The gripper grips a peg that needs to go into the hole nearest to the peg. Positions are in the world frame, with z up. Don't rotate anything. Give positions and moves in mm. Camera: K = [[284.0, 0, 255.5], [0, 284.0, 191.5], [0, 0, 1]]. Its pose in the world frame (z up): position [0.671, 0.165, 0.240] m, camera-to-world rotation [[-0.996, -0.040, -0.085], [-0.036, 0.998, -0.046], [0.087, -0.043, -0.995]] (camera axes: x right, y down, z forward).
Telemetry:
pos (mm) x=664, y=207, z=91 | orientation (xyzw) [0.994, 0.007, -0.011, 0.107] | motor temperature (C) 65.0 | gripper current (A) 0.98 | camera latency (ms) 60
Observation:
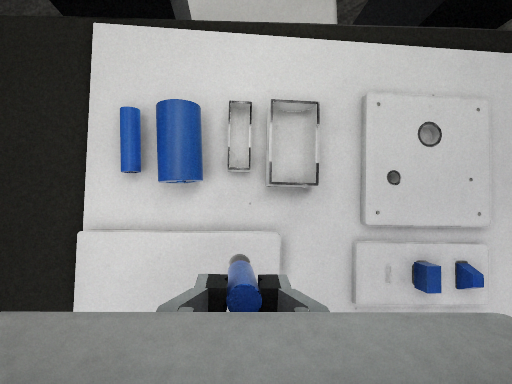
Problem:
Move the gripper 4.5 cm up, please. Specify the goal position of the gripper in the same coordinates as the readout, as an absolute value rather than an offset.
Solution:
x=664, y=207, z=136
